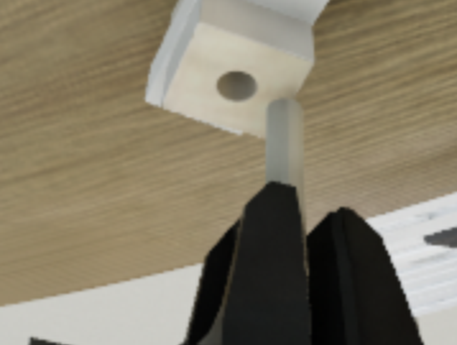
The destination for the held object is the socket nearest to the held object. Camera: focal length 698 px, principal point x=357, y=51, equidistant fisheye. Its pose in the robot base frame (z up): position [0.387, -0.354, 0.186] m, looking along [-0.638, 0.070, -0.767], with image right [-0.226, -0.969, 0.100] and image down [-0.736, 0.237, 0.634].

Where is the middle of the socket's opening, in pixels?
x=236, y=87
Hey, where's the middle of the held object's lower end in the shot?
x=284, y=109
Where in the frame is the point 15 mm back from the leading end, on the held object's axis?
x=284, y=160
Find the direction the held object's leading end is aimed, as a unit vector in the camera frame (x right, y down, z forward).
[-0.07, -0.72, 0.69]
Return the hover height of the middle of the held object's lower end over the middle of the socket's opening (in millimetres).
3.9
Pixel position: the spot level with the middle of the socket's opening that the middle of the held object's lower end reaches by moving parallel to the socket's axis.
x=284, y=98
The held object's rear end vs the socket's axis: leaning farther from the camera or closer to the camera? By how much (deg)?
7° farther
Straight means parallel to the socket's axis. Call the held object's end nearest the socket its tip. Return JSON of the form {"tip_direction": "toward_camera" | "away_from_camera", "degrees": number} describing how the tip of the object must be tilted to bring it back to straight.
{"tip_direction": "away_from_camera", "degrees": 7}
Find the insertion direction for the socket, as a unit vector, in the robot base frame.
[0.00, 0.00, -1.00]
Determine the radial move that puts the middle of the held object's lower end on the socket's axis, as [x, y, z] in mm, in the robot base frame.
[7.2, 9.8, 0.0]
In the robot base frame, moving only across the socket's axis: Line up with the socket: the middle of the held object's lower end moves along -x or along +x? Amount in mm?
7.2 mm +x
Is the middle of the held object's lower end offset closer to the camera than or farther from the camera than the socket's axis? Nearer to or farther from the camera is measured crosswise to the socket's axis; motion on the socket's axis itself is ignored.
Farther
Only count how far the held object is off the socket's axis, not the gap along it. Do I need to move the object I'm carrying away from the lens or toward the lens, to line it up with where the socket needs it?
I need to move it toward the lens.
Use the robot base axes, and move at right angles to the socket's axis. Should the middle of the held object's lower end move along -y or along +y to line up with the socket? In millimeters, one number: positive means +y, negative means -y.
9.8
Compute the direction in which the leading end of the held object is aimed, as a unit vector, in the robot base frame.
[0.11, -0.06, -0.99]
